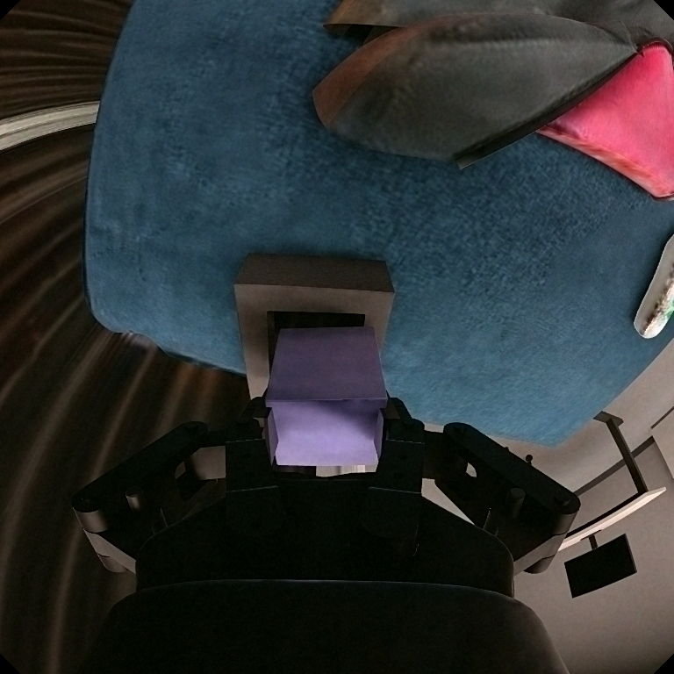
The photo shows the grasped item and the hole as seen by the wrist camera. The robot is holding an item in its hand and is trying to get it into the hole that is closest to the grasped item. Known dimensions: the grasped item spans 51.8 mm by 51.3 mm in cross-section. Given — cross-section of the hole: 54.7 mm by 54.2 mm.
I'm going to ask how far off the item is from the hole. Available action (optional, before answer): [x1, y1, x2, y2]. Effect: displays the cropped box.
[200, 270, 390, 460]
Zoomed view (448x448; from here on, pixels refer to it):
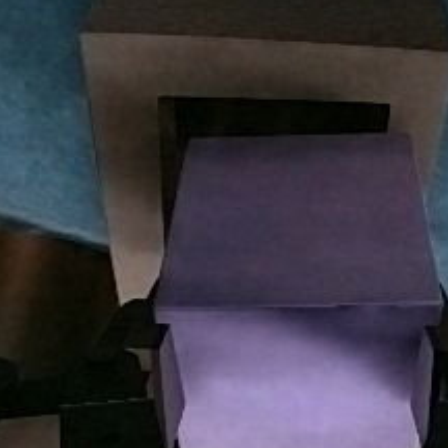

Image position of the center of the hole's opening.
(266, 185)

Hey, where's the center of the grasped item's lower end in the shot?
(298, 219)

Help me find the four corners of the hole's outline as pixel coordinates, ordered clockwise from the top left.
(152, 91), (391, 104), (362, 263), (165, 253)

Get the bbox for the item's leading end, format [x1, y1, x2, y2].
[183, 131, 412, 293]

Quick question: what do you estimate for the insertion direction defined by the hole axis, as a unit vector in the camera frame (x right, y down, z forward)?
[-0.02, -0.65, 0.76]

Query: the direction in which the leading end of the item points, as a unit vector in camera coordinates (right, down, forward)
[-0.01, -0.59, 0.81]

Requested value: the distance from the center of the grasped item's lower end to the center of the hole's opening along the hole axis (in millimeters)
8.2 mm

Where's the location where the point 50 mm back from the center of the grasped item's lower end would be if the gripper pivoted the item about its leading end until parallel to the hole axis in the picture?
(297, 398)

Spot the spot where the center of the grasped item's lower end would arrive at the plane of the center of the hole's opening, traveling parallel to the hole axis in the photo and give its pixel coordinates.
(298, 196)

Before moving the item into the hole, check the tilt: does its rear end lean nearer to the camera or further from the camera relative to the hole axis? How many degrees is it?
nearer, 5°

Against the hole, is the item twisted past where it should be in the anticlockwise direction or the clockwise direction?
anticlockwise

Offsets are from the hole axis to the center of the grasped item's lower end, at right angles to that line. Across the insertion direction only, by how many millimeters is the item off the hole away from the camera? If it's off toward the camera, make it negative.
+3.3 mm

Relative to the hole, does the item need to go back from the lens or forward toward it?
Forward toward the lens, 3.3 mm.
